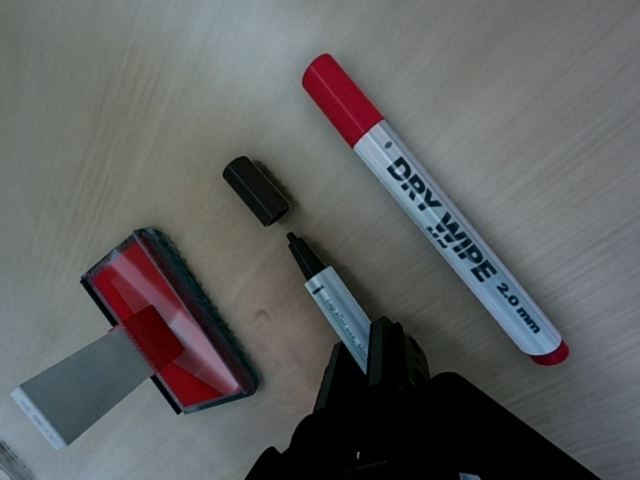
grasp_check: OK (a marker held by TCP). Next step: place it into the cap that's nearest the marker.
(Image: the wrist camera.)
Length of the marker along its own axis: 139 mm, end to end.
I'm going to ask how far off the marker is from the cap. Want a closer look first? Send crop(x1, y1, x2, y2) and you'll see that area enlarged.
crop(240, 180, 340, 280)
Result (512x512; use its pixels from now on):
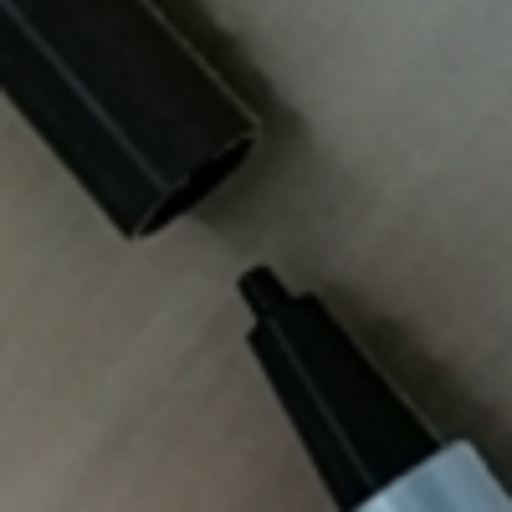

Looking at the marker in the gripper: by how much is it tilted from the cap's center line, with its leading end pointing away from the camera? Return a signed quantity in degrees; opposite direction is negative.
11

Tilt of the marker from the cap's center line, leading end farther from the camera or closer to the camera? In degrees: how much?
Farther, 11°

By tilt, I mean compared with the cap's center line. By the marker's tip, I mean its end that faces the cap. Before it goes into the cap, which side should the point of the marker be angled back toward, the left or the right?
It should be angled back toward the left.

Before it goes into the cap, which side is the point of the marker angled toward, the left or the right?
It's angled toward the right.

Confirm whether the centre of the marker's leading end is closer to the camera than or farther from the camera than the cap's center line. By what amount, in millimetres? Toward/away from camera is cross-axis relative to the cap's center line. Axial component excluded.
Unclear from this view: somewhere between 1.0 mm farther and 14.0 mm farther. A closer look or another angle would help.

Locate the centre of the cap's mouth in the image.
x=197, y=186

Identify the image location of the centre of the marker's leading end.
x=251, y=274

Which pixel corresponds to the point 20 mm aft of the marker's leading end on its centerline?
x=368, y=444

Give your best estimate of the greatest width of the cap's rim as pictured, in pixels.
151 px

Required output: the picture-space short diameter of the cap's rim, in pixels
23 px

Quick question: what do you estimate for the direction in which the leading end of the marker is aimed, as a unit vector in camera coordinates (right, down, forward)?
[-0.57, -0.80, 0.18]

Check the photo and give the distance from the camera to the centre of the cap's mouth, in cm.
12.5 cm

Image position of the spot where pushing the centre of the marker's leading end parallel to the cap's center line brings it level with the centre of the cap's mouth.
x=187, y=201

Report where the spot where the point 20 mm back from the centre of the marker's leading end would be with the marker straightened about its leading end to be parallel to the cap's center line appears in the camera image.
x=387, y=429
